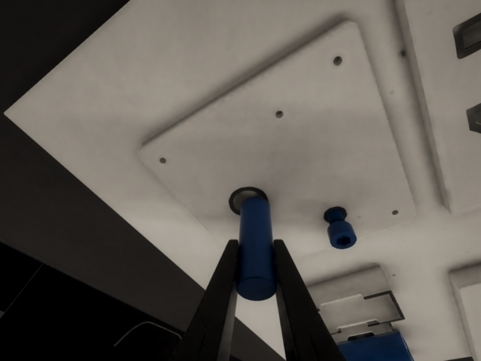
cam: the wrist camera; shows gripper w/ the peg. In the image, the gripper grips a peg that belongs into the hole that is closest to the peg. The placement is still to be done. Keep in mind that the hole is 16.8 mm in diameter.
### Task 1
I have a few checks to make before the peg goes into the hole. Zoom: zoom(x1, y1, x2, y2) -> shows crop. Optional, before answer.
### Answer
zoom(160, 180, 320, 340)
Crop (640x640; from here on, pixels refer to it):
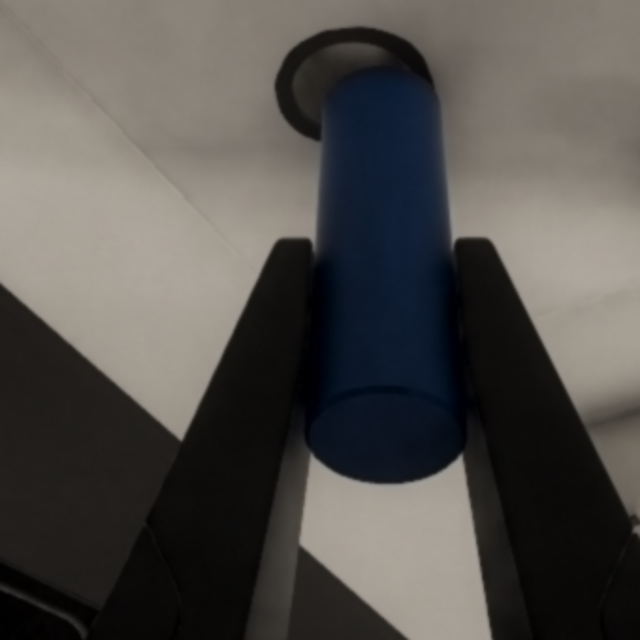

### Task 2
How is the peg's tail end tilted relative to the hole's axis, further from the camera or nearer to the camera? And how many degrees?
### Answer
Nearer, 0.9°

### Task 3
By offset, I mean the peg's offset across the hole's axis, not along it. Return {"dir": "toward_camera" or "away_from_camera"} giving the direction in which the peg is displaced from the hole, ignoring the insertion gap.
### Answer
{"dir": "away_from_camera"}

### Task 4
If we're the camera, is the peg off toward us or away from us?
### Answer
away from us

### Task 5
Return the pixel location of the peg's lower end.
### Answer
(381, 109)

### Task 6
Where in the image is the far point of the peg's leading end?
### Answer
(380, 153)

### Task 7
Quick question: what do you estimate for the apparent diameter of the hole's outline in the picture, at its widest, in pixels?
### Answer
124 px

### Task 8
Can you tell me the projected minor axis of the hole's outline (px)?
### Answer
95 px

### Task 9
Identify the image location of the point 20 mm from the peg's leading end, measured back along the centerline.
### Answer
(383, 216)

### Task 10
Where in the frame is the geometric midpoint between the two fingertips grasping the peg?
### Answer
(371, 258)

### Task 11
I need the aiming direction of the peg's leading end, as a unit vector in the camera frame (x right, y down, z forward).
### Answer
[0.04, -0.56, 0.82]

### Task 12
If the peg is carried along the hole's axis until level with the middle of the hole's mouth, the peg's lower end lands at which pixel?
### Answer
(382, 100)

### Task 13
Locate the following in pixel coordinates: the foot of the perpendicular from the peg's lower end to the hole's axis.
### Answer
(353, 100)
